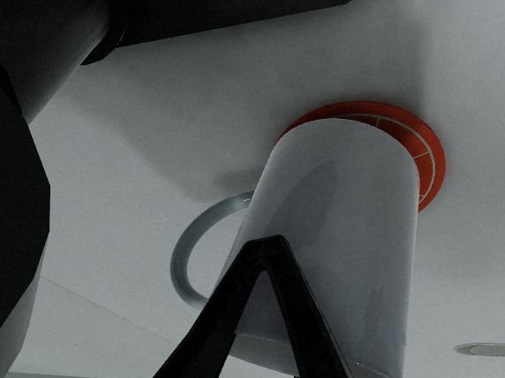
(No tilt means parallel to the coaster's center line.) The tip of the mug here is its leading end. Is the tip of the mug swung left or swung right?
It's swung right.

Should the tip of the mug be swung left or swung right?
It should be swung left.

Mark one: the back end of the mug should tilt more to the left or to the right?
right

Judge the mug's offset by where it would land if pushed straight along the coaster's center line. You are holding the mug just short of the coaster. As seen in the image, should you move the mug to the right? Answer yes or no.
Yes

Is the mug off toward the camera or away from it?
toward

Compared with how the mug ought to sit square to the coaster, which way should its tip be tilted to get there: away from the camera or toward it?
Away from the camera

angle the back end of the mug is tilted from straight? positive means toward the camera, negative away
-2°
